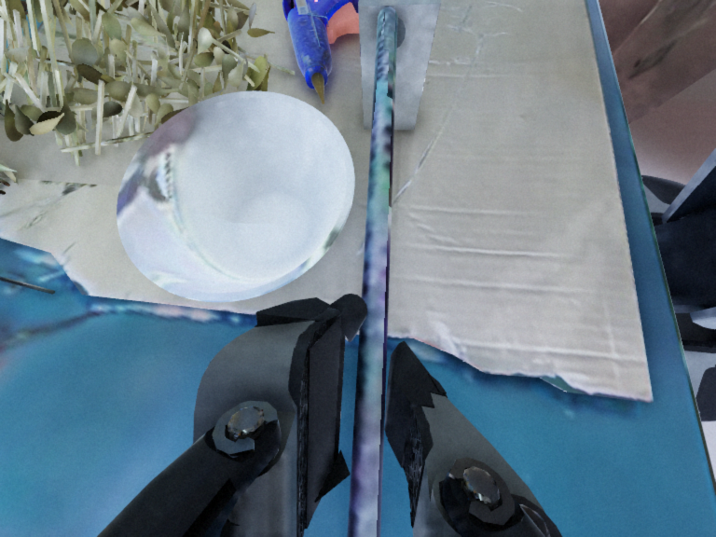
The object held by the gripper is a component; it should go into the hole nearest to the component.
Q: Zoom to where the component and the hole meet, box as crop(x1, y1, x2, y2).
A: crop(350, 0, 450, 100)
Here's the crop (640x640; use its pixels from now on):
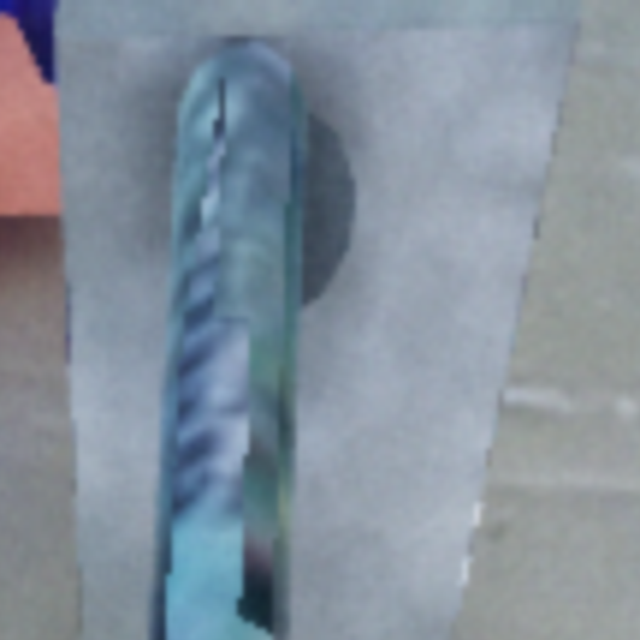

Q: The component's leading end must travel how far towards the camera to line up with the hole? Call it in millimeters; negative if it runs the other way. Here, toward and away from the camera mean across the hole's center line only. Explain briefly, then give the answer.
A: Leading end at [241, 127], hole at [265, 219]
Gap along the axis ≈ 3.0 mm
Pushed straight in, it lands at [242, 101]
Its miss has a component of 118.9 px closer to the camera
Scale that way ≈ 15.67 px/mm
Offset = 118.9 / 15.67 = 7.6 mm
Final answer: -7.6
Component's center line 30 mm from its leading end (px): [227, 440]
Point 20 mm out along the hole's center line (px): [256, 394]
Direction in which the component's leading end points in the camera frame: [0.06, -0.98, 0.18]
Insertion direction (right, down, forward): [0.07, -0.96, 0.25]
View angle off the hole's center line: 30°
